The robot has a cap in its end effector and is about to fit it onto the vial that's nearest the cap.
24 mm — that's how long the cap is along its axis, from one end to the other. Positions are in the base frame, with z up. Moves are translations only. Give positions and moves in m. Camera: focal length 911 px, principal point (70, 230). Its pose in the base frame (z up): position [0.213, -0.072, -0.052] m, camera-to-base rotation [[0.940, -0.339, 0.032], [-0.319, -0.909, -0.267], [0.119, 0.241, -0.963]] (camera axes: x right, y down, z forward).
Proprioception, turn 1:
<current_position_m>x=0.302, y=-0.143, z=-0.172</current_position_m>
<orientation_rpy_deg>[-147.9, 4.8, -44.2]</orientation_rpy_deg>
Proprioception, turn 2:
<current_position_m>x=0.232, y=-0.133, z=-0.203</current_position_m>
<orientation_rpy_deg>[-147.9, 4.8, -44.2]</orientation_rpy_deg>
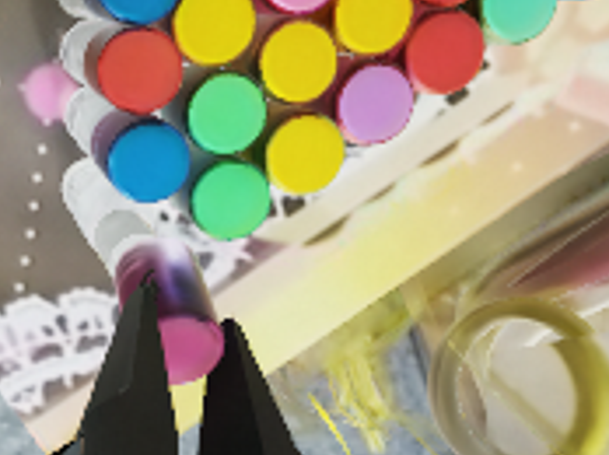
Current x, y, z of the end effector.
x=0.232, y=-0.133, z=-0.203
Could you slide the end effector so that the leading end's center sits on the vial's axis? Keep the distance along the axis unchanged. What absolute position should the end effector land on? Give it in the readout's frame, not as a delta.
x=0.230, y=-0.132, z=-0.203
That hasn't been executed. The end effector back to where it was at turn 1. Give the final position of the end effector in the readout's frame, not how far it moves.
x=0.302, y=-0.143, z=-0.172
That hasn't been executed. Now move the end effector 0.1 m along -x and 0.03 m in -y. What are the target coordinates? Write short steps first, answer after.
Now at x=0.232, y=-0.133, z=-0.203
Move by x=-0.100, y=-0.030, z=0.000
x: 0.232 - 0.100 = 0.132
y: -0.133 - 0.030 = -0.163
z: -0.203 + 0.000 = -0.203
=> x=0.132, y=-0.163, z=-0.203
